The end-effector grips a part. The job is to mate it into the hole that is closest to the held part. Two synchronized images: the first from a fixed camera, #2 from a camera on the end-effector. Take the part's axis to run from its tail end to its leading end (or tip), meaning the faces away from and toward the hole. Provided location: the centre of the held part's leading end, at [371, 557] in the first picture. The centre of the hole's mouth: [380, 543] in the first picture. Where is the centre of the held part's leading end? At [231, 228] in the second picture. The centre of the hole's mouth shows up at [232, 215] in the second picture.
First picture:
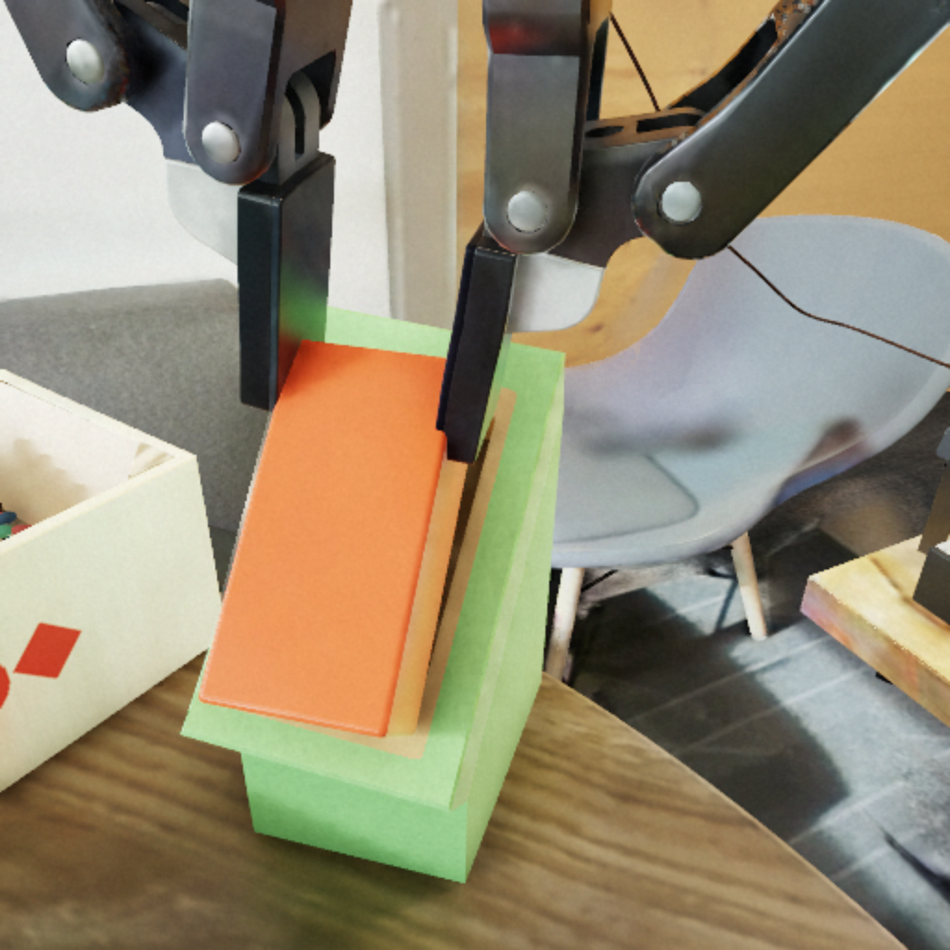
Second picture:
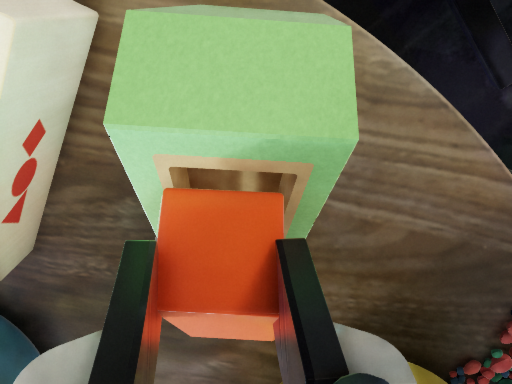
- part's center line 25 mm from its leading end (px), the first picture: [336, 526]
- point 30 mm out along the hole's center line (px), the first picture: [344, 501]
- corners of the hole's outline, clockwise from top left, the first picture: [350, 383], [496, 414], [414, 723], [256, 680]
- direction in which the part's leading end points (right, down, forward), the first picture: [0.11, 0.29, 0.95]
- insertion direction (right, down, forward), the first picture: [0.09, 0.29, 0.95]
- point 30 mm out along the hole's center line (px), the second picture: [225, 319]
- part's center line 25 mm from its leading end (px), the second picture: [224, 313]
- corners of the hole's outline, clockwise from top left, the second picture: [167, 166], [298, 173], [273, 247], [188, 243]
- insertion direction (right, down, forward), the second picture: [0.03, -0.91, 0.40]
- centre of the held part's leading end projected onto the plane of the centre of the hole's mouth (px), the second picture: [231, 219]
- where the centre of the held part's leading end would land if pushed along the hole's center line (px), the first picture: [374, 561]

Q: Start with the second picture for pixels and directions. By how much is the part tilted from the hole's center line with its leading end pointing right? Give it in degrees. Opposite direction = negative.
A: 1

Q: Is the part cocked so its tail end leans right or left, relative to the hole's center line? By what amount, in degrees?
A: left, 1 deg

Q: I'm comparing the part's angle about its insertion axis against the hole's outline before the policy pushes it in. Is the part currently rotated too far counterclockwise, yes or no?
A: Yes.

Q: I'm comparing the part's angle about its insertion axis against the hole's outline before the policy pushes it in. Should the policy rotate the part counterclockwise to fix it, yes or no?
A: No.

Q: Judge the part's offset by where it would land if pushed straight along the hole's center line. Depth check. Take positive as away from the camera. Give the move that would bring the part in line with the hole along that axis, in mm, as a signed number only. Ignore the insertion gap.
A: -4
